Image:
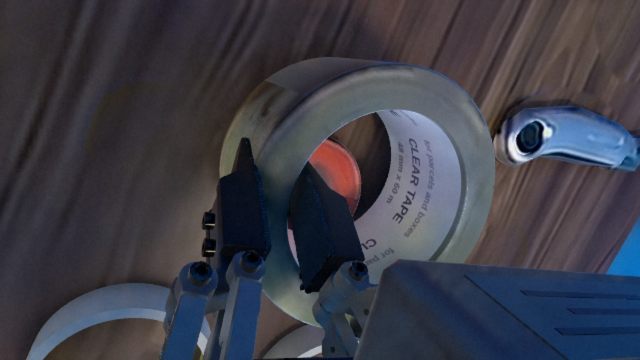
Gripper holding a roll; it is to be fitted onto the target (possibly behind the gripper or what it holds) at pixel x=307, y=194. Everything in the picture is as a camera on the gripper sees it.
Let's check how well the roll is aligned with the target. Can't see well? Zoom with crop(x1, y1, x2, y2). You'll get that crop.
crop(70, 0, 420, 350)
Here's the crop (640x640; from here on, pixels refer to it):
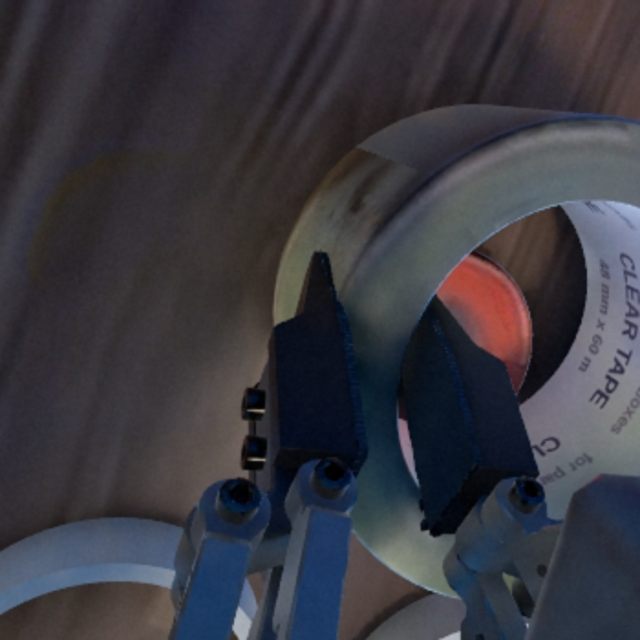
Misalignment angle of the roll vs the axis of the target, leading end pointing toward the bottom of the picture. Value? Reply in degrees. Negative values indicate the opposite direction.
-1
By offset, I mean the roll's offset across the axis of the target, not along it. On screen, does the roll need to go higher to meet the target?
No
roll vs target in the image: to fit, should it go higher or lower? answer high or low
low
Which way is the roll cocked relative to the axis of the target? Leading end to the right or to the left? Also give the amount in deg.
0°
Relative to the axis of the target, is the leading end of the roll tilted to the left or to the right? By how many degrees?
0°
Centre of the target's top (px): (433, 355)
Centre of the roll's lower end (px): (468, 304)
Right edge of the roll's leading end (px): (632, 287)
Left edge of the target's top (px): (322, 369)
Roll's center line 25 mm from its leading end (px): (502, 330)
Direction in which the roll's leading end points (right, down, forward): [-0.36, -0.31, 0.88]
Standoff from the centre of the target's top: 2.6 mm
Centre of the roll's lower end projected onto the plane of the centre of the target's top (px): (465, 302)
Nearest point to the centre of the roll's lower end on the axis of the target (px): (436, 358)
